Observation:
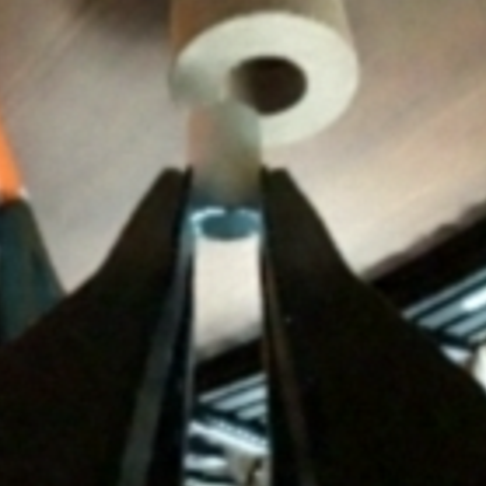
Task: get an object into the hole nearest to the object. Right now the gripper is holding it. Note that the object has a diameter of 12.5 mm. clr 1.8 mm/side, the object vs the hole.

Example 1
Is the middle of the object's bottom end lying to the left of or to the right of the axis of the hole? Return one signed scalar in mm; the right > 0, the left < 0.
-8
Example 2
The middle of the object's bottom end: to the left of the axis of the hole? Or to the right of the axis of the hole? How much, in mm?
8 mm left
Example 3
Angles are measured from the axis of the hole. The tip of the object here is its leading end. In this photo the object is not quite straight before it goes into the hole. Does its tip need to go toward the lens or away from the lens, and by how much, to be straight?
Away from the lens, 6°
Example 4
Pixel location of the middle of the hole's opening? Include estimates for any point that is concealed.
(264,87)
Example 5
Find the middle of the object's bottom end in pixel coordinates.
(223,120)
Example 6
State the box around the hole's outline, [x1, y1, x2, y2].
[220, 55, 308, 116]
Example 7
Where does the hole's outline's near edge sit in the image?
(263,54)
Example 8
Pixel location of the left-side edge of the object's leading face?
(187,121)
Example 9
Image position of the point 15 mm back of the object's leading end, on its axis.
(225,196)
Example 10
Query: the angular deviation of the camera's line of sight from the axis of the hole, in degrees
46
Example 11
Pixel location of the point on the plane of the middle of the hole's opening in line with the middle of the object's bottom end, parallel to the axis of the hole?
(222,88)
